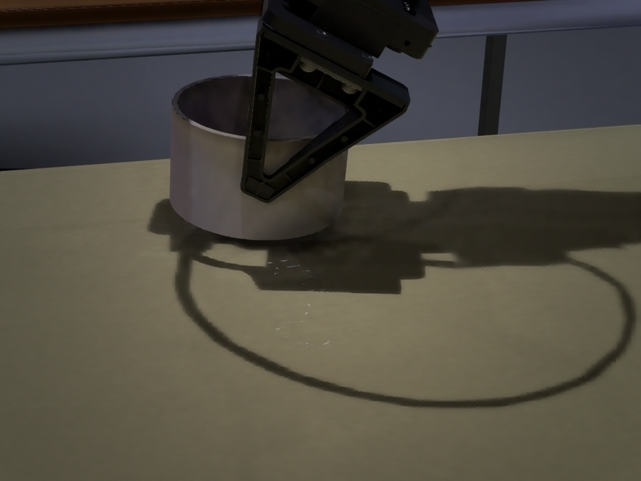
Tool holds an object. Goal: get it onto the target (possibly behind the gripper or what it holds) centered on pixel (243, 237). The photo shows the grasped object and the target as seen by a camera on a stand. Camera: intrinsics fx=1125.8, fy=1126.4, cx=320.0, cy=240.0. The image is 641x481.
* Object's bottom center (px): (256, 199)
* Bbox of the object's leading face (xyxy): [169, 164, 341, 240]
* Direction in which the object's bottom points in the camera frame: [-0.08, 0.88, 0.46]
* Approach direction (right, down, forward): [-0.03, 0.91, 0.42]
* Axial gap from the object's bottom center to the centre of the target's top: 18.3 mm
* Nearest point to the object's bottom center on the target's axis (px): (243, 202)
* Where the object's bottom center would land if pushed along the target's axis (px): (256, 234)
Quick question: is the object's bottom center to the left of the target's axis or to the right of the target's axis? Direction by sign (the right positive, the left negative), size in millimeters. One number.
6.1
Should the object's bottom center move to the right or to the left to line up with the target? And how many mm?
6.1 mm left
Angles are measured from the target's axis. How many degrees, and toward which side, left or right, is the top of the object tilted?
3 degrees, right
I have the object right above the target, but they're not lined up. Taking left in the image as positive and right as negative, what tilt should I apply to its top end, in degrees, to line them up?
3°
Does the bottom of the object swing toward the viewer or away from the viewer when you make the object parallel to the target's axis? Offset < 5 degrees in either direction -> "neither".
neither
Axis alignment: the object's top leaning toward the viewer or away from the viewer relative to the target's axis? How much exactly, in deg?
3 degrees toward
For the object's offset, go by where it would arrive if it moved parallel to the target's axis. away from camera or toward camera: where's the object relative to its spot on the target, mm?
away from camera, 2.8 mm
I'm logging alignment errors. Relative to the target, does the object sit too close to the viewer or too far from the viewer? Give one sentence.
It sits too far from the viewer.
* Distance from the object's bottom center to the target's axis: 6.7 mm
